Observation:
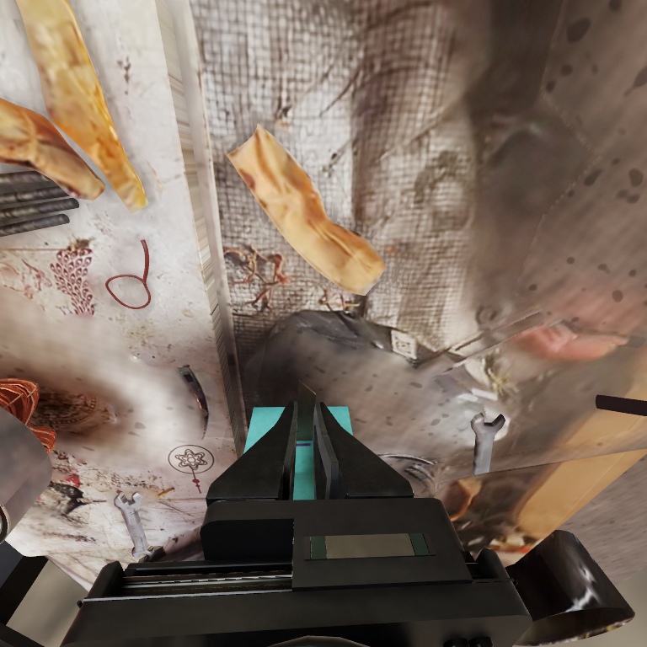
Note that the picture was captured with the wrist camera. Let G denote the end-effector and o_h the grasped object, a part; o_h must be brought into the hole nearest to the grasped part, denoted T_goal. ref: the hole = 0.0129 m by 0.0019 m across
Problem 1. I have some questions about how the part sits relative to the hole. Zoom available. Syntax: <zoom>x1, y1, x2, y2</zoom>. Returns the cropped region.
<zoom>260, 370, 360, 470</zoom>
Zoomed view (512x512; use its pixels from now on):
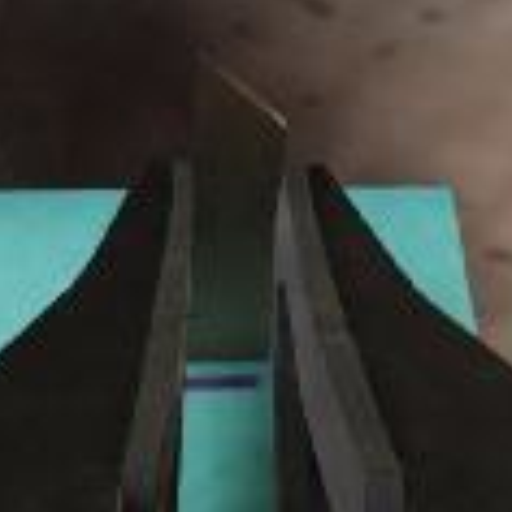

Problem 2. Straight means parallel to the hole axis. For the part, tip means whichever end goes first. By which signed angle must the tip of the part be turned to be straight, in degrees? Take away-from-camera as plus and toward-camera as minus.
-11.4°

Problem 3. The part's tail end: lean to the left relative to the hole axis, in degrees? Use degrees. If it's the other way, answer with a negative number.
-1.0

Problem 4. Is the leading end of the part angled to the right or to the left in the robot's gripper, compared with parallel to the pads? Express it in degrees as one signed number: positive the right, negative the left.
1.1

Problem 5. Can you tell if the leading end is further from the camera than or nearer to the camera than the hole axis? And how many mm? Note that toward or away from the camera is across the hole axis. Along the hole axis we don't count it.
further, 3 mm
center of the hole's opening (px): (206, 383)
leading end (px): (220, 359)
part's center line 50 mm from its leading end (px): (232, 140)
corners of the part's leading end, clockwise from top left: (174, 356), (267, 355), (267, 362), (174, 363)
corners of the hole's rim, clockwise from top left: (156, 377), (256, 375), (256, 388), (156, 390)
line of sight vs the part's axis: 25.6°
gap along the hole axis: 1 mm
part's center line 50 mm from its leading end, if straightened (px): (224, 70)
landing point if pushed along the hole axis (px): (220, 365)
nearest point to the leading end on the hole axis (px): (206, 377)
